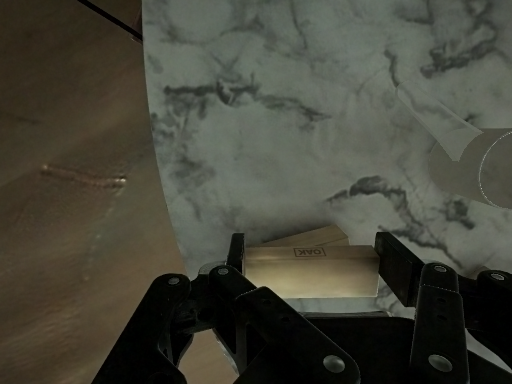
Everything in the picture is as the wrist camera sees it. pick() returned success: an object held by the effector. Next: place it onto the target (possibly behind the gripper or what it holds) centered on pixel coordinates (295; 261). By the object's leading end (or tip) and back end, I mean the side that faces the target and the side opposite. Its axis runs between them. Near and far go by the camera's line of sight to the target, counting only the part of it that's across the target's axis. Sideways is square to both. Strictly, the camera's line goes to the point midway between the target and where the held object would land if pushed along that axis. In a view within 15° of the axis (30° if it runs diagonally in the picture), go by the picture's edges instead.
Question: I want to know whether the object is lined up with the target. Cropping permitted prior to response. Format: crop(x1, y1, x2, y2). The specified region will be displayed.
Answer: crop(210, 174, 420, 384)
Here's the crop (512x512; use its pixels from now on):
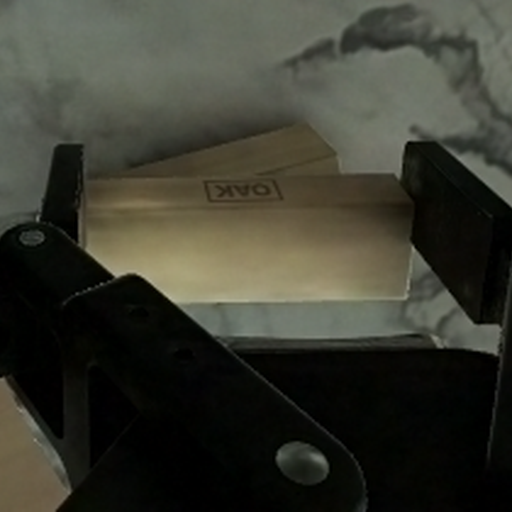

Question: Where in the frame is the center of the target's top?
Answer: (208, 214)

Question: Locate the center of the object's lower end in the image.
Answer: (235, 221)

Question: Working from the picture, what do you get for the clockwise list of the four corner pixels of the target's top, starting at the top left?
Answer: (65, 224), (339, 152), (349, 203), (80, 274)

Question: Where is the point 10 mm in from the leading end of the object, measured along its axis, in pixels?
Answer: (242, 245)

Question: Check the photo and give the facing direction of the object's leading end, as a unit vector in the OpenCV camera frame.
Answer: [-0.01, -0.31, 0.95]

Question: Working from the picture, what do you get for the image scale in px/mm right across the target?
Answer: 3.8

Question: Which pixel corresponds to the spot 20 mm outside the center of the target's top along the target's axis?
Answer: (224, 252)

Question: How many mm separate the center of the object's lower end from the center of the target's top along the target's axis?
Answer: 15 mm

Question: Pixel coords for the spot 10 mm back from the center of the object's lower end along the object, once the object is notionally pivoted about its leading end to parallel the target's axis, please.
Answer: (244, 241)

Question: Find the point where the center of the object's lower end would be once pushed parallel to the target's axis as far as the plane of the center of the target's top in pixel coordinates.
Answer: (222, 194)

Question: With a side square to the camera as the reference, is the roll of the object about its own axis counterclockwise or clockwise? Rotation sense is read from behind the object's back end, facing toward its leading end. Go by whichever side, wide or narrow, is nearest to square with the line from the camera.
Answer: clockwise

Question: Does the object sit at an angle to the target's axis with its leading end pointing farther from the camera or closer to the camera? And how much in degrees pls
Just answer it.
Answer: closer, 3 degrees

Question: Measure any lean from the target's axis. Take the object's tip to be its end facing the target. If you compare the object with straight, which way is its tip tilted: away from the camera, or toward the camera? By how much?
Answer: Toward the camera, 3 degrees

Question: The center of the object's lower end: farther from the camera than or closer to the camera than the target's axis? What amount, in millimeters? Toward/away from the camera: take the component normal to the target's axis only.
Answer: closer, 4 mm

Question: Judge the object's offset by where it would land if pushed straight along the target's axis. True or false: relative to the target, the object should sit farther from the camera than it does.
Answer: True

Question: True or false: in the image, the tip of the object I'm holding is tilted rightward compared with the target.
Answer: True

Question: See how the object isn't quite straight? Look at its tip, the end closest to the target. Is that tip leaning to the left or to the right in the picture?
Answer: Right

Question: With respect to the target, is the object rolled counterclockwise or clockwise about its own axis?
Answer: clockwise

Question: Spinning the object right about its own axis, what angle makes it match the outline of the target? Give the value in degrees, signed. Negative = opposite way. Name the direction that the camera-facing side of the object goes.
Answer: -13

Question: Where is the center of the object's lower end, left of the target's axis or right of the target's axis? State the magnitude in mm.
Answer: right, 5 mm

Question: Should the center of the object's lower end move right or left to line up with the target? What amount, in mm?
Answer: left, 5 mm
